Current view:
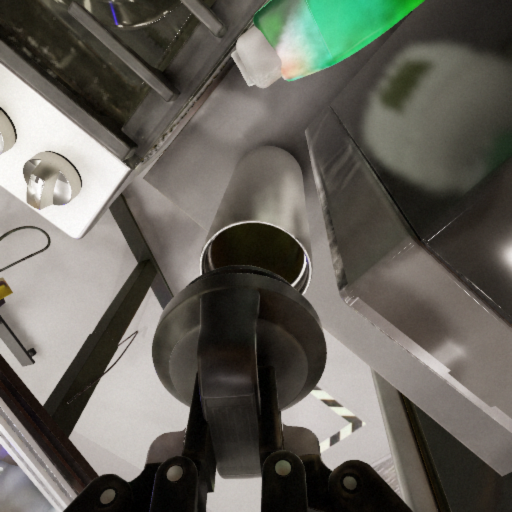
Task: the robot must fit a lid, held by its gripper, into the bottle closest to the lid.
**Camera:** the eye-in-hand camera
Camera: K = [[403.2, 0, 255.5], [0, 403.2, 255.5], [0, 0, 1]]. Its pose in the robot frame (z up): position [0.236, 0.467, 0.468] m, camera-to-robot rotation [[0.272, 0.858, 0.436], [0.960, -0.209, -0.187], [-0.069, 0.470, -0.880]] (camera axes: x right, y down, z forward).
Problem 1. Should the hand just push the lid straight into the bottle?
Not yet. Tilt the lid's tail end 4.1° left, pivoting on its leading end. Shift the lid 4 mm right and 12 mm to the far side. Then slide it straight in.
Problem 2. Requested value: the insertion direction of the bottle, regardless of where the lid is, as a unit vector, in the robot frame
[0.00, 0.00, -1.00]
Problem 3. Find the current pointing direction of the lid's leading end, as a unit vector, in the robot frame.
[-0.03, -0.07, -1.00]
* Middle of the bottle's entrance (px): (255, 272)
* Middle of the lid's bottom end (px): (241, 318)
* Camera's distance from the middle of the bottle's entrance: 26.3 cm
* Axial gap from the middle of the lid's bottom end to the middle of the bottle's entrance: 66 mm
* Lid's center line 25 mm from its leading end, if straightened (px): (235, 352)
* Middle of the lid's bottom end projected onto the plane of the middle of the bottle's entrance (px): (251, 255)
